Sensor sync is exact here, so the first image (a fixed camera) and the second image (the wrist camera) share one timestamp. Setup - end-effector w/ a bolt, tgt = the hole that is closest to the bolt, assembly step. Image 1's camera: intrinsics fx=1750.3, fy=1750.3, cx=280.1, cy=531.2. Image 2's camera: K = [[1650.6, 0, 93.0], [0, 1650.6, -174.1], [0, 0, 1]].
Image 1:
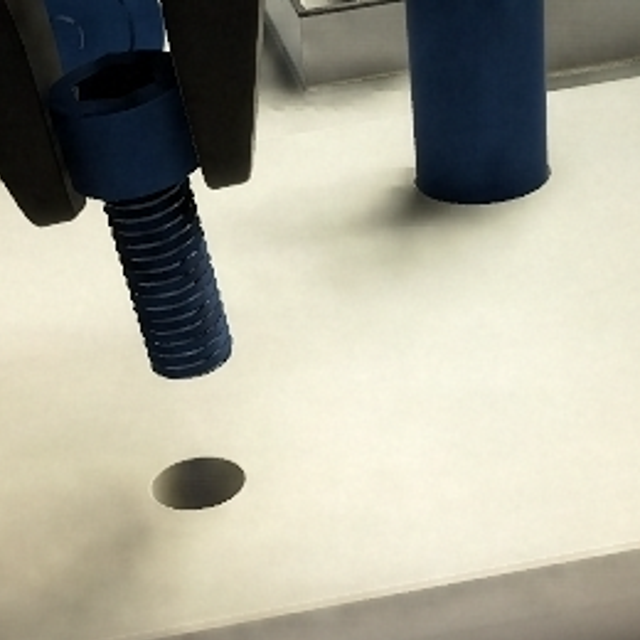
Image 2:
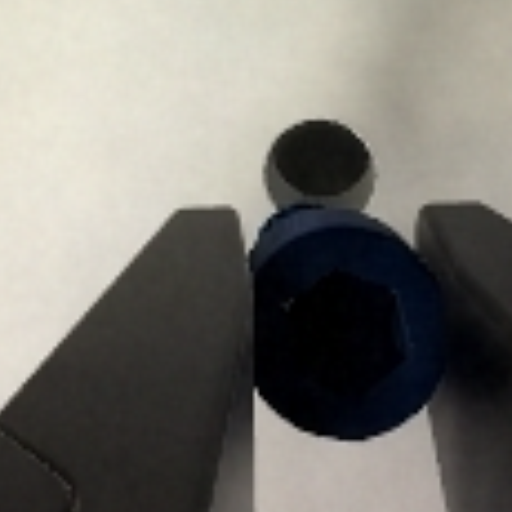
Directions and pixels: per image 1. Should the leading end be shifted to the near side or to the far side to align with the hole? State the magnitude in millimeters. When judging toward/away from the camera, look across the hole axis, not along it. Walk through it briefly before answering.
Leading end at (193, 358), hole at (197, 482)
Gap along the axis ≈ 11.3 mm
Pushed straight in, it lands at (208, 457)
Its miss has a component of 22.5 px to the far side
Scale that way ≈ 5.49 px/mm
Offset = 22.5 / 5.49 = 4.1 mm
Final answer: near side, 4.1 mm
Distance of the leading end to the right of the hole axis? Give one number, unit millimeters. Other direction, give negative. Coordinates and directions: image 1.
1.4
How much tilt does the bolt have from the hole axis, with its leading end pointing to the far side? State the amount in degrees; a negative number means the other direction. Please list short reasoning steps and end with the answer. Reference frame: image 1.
If it were straight, the bolt would be seen about 61° from end-on
It's seen about 58° from end-on
Its rear end leans 61 - 58 = 3° to the near side, so its leading end points to the far side
Final answer: 3
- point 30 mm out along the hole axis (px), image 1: (151, 195)
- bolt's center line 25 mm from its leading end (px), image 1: (125, 118)
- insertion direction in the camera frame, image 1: [0.11, 0.81, 0.57]
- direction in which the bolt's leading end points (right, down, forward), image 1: [0.20, 0.76, 0.61]
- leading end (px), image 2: (305, 255)
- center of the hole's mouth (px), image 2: (319, 174)
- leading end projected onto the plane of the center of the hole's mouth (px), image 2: (308, 225)
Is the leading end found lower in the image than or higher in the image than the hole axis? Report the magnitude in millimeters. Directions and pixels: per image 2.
lower, 4.2 mm
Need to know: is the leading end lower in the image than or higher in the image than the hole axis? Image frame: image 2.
lower
